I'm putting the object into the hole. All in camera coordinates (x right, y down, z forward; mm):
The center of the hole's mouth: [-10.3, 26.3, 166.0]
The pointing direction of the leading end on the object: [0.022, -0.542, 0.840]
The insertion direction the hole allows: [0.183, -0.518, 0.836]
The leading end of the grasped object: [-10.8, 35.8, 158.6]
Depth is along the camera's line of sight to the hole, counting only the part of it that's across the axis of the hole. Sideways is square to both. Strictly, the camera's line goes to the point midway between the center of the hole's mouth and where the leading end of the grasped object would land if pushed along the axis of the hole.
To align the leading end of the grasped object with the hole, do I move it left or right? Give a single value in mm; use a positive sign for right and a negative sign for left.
-2.6
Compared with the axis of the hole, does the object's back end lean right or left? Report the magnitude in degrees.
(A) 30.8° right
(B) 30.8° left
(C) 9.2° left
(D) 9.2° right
D
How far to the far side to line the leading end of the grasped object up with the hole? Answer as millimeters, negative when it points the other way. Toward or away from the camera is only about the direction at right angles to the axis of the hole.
-3.6
